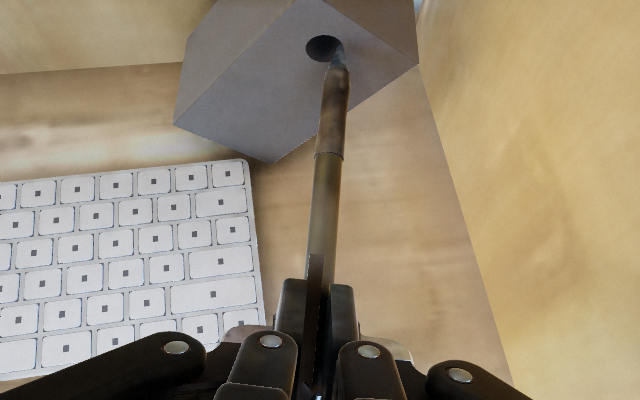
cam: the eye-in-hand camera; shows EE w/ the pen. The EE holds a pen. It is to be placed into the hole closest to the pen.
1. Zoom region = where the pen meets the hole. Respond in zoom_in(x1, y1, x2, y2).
zoom_in(220, 0, 390, 170)
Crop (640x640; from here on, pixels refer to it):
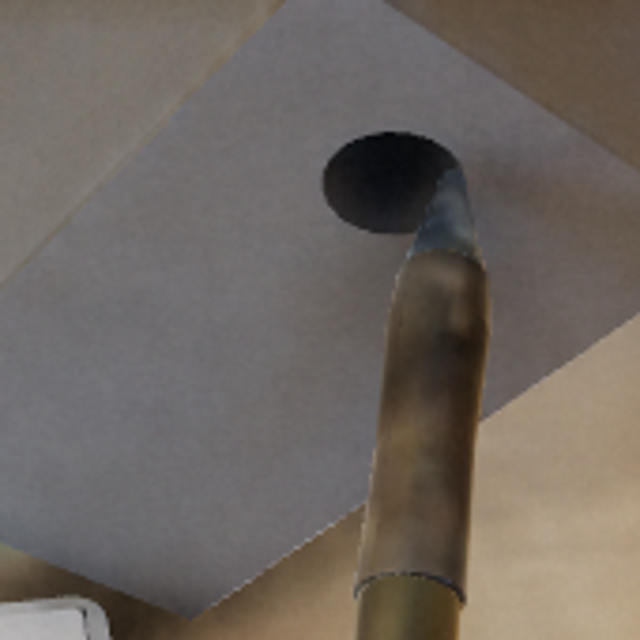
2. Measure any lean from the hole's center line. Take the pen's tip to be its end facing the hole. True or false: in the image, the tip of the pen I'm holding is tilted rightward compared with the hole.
True
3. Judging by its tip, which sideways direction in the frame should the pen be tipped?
Left
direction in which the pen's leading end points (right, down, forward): [0.09, -0.91, 0.41]
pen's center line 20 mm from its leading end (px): (438, 335)
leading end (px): (453, 176)
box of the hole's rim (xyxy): [322, 132, 465, 234]
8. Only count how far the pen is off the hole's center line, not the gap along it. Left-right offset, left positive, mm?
-6.2 mm
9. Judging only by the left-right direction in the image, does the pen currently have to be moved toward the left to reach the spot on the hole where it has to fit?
Yes
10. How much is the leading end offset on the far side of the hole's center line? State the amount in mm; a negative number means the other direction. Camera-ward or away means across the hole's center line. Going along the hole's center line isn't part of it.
-3.5
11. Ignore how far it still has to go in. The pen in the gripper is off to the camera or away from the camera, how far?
To the camera, 3.5 mm.
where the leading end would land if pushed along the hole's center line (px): (453, 161)
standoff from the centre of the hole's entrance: 2.0 mm
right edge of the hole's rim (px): (466, 185)
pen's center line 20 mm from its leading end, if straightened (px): (454, 330)
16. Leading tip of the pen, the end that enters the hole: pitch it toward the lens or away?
Away
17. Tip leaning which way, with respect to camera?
Toward the camera.
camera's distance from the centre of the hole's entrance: 20.9 cm
